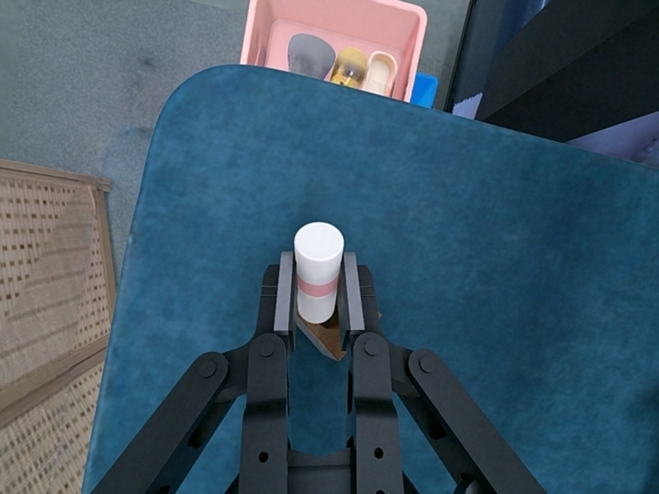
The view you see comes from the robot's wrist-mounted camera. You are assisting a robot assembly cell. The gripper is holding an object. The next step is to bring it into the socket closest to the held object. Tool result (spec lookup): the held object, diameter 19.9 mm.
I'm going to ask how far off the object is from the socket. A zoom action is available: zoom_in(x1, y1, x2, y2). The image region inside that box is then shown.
zoom_in(200, 200, 390, 390)
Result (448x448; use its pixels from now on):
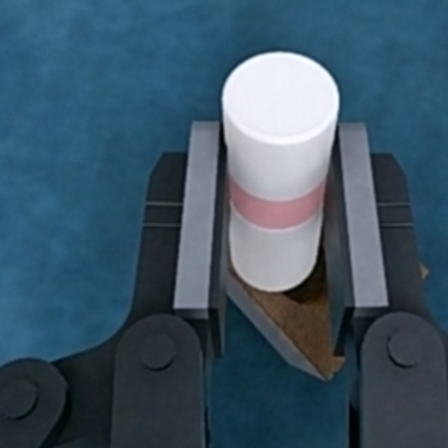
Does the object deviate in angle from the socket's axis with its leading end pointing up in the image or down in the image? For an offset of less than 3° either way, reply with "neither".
down
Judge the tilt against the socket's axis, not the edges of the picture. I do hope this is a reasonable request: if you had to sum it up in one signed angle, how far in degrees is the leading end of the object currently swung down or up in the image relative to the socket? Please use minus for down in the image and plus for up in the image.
-22°
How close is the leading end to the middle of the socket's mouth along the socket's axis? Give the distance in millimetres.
Hard to tell from nearly end-on: about 3 to 22 mm. A look from the side would help.
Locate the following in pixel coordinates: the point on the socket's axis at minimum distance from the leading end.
(322, 254)
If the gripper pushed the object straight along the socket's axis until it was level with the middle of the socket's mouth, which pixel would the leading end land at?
(267, 255)
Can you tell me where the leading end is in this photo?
(273, 252)
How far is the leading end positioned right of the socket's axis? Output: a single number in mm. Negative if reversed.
-12
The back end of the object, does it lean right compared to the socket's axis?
no
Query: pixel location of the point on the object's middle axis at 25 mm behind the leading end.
(276, 198)
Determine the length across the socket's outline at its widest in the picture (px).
96
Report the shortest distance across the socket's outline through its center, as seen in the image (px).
91
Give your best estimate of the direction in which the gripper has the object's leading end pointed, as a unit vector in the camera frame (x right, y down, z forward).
[-0.06, 0.60, 0.80]
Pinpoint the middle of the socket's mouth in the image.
(313, 257)
